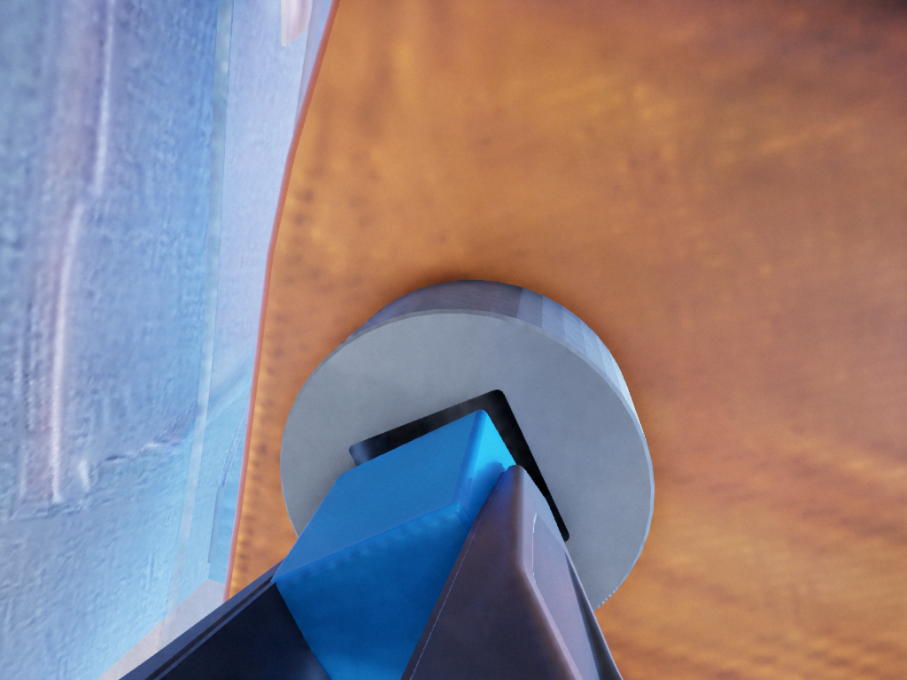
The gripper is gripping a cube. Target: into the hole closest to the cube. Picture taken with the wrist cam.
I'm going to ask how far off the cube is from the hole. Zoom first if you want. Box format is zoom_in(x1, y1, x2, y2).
zoom_in(210, 240, 650, 680)
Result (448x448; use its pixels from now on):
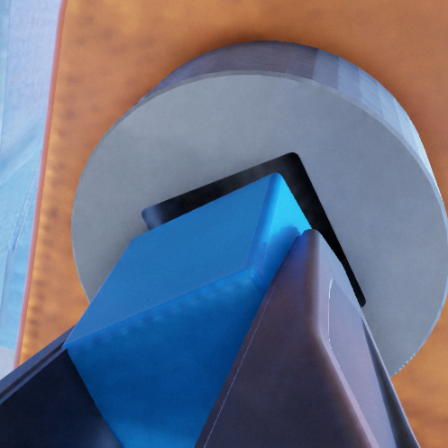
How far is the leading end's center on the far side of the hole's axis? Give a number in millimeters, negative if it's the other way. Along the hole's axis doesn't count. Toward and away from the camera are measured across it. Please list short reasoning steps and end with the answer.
Leading end at [246, 277], hole at [252, 258]
Gap along the axis ≈ 2.6 mm
Pushed straight in, it lands at [248, 269]
Its miss has a component of 11.8 px to the far side
Scale that way ≈ 5.14 px/mm
Offset = 11.8 / 5.14 = 2.3 mm
Final answer: 2.3
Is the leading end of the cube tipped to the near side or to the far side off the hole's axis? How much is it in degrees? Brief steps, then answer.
Leading end at [246, 277]
20 mm back along its center line: [224, 357]
If it were straight, that would be at [224, 357]
The difference has a component of 0.5 px to the far side
At about 6.07 px/mm, that's 0.5 / 6.07 = 0.1 mm
Its back end leans asin(0.1 / 20) = 0° that way
Final answer: 0 deg
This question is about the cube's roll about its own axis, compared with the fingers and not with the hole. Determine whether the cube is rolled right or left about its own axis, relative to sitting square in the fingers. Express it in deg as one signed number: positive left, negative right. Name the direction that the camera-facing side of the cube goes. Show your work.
Across its leading end, its midline runs from [174, 307] to [322, 245]
Square in the fingers, that would run from [171, 301] to [326, 251]
So it's rolled about 5° left
Final answer: 5
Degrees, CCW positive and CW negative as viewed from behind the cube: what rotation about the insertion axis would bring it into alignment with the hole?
-4°
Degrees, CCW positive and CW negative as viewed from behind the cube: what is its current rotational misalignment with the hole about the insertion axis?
4°
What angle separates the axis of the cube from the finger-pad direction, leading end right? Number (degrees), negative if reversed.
0
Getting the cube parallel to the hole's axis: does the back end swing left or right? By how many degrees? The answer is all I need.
0 deg
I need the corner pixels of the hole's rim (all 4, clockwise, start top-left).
[138, 210], [296, 150], [368, 305], [214, 353]
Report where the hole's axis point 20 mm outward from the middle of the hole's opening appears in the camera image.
[233, 332]
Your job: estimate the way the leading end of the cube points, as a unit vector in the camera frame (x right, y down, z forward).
[0.15, -0.28, 0.95]
